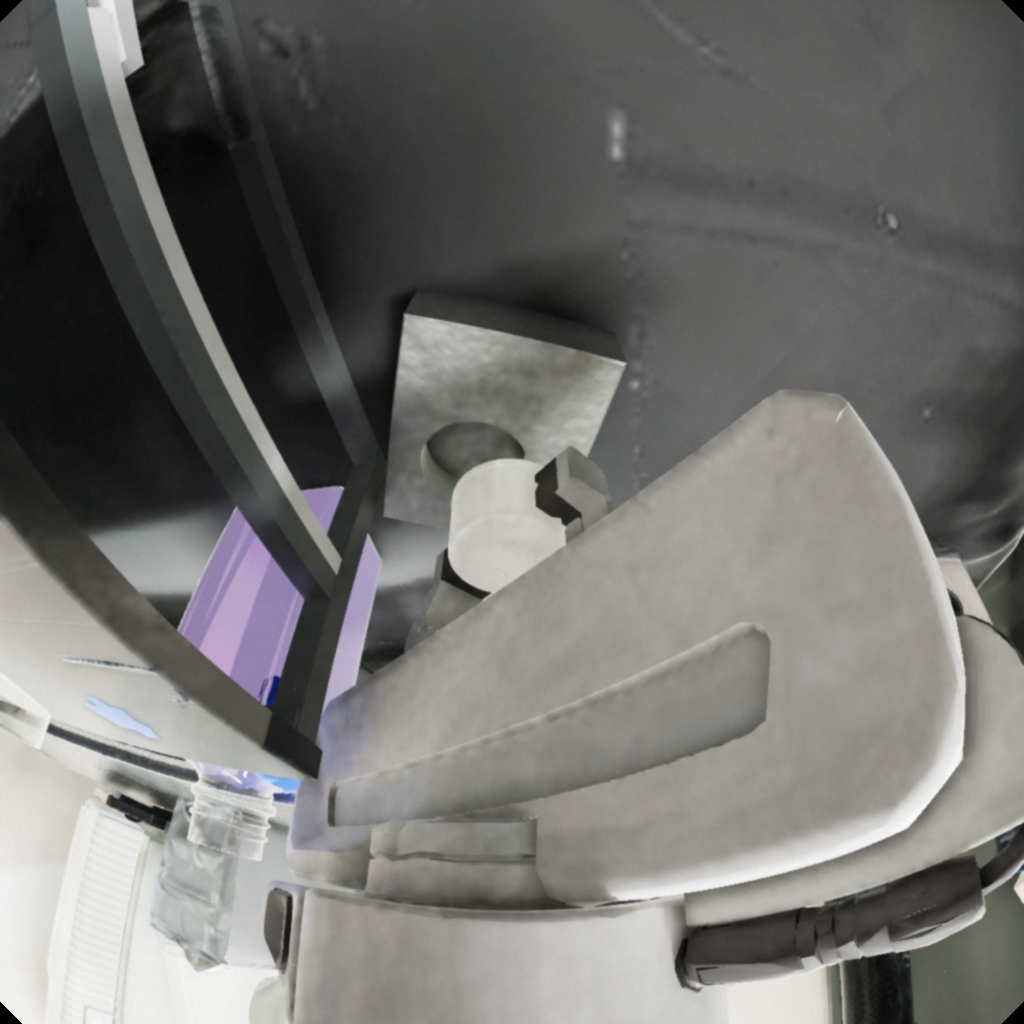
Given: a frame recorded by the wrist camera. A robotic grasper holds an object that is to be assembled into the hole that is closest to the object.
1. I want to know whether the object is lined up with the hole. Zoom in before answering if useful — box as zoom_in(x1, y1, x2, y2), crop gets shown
zoom_in(390, 340, 700, 650)
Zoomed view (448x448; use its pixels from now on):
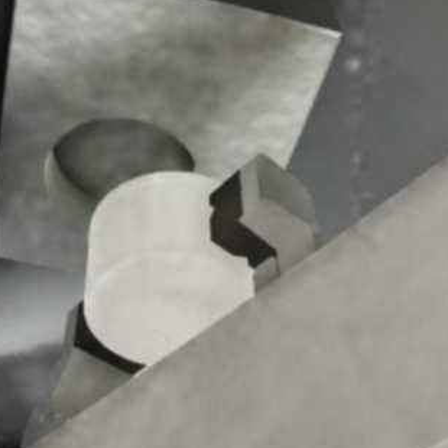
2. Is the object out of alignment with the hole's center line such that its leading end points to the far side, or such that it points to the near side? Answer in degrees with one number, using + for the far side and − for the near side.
0.1
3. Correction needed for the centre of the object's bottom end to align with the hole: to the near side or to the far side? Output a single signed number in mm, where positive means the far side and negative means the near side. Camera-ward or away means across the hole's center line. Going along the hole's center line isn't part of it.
12.9
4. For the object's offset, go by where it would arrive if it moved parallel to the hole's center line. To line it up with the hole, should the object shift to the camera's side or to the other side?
the other side
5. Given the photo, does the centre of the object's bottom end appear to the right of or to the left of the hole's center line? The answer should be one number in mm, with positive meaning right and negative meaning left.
15.1
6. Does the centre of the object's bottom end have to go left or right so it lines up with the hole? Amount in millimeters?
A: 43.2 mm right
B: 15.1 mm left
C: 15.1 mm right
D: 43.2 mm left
B
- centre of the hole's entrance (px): (120, 181)
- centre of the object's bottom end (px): (174, 236)
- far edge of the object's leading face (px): (167, 292)
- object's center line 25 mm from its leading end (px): (172, 316)
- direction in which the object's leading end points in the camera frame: [0.01, -0.70, 0.71]
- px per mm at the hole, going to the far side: 2.7
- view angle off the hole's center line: 39.5°
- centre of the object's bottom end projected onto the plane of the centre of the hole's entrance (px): (176, 149)
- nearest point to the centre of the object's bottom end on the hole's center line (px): (110, 268)
